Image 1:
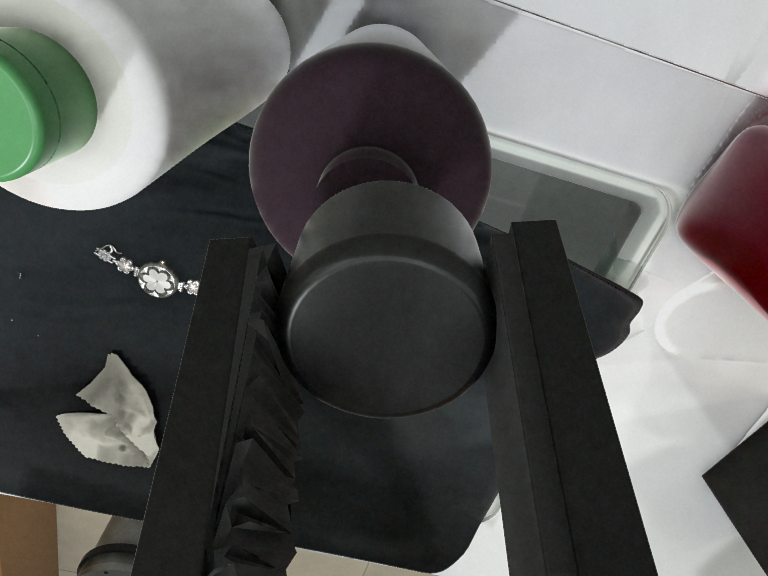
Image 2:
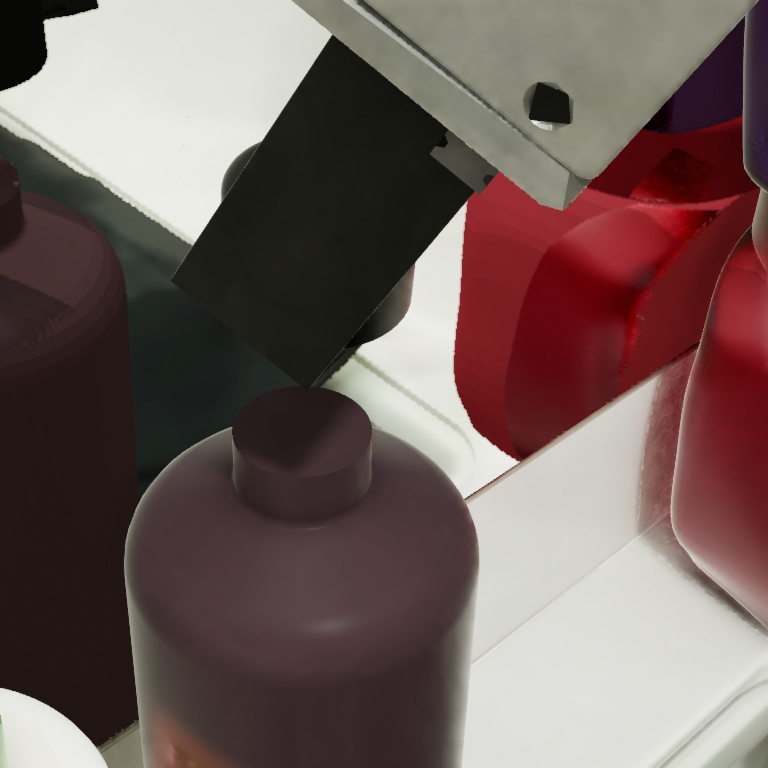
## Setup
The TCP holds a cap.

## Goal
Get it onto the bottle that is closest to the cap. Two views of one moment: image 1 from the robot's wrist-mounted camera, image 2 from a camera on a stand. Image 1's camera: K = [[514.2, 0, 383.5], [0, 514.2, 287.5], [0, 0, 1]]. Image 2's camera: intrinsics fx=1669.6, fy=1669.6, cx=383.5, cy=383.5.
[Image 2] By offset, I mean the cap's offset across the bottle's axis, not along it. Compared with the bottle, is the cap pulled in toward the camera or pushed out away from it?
Pushed out

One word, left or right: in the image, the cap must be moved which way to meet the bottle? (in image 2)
left

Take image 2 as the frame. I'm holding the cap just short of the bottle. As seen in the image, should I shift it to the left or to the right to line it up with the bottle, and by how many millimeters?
To the left, 2 mm

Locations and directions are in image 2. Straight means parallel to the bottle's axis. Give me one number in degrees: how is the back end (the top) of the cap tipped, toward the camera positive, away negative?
+2°

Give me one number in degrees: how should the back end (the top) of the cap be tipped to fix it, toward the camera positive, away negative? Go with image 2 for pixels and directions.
-2°

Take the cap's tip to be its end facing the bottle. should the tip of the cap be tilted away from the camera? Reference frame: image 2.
no

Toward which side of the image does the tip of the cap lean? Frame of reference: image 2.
Left

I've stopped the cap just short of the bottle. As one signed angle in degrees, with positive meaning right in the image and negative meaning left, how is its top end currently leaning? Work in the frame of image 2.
2°
